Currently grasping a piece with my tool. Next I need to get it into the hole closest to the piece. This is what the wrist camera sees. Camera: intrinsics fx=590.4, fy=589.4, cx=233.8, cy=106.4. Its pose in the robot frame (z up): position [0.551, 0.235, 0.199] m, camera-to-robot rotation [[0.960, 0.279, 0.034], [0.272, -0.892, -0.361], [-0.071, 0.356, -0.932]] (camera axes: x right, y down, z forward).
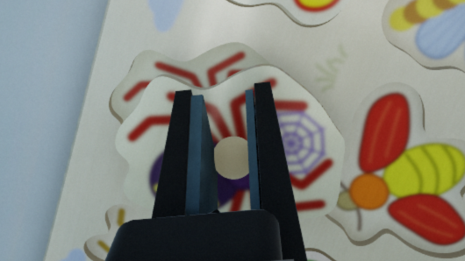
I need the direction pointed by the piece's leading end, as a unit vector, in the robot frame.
[0.00, -0.11, -0.99]

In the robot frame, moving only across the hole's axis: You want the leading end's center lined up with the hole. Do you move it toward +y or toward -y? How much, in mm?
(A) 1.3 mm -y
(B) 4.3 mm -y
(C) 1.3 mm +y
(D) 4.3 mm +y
B

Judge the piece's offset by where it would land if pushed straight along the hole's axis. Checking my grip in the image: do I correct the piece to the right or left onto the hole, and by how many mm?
Left, 10.5 mm

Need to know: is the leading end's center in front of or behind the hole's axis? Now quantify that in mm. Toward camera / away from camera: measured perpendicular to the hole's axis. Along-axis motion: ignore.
3.8 mm in front

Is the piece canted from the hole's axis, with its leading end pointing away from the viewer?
yes

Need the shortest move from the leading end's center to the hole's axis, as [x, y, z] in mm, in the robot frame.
[-10.3, -4.3, 0.0]

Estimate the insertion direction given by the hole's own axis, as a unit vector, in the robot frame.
[0.00, 0.00, -1.00]
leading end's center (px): (229, 159)
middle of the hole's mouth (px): (205, 123)
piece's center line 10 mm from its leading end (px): (227, 171)
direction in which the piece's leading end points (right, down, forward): [0.04, -0.26, 0.97]
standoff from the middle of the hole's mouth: 31.5 mm
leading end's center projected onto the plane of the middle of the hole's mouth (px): (236, 120)
